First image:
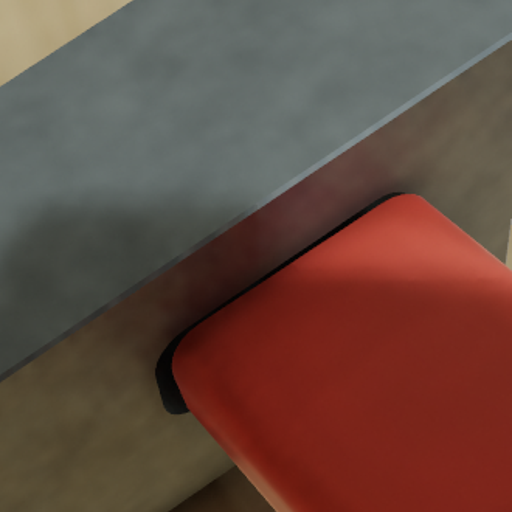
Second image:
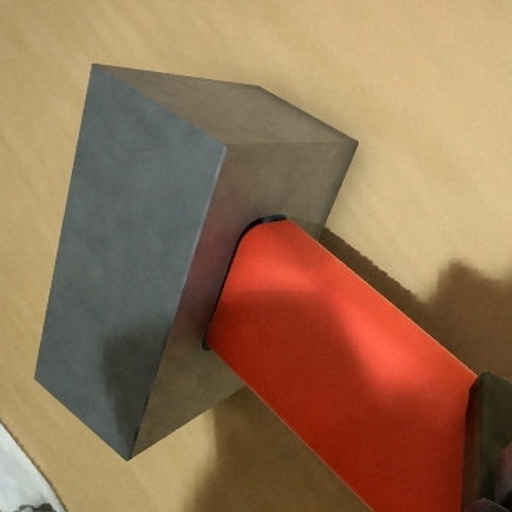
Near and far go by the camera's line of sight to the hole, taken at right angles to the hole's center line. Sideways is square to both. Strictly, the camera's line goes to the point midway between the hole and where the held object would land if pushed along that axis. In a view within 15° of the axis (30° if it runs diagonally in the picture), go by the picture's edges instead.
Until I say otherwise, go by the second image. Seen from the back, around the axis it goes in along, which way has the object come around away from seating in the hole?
Counterclockwise
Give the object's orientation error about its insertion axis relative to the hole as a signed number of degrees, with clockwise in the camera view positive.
-3°
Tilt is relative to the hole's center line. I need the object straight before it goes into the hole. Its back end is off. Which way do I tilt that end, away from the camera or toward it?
Away from the camera.
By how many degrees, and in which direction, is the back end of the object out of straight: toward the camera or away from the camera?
5°, toward the camera
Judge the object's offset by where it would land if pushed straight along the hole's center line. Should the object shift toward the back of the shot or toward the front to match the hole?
Toward the back
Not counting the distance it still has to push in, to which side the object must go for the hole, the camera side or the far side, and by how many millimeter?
To the far side, 2 mm.
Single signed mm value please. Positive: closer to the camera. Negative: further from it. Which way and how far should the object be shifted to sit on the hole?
-2
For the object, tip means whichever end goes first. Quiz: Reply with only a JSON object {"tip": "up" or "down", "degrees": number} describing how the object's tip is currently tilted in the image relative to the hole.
{"tip": "up", "degrees": 7}
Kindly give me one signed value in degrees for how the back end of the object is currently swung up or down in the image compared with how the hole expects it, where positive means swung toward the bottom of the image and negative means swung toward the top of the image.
+7°
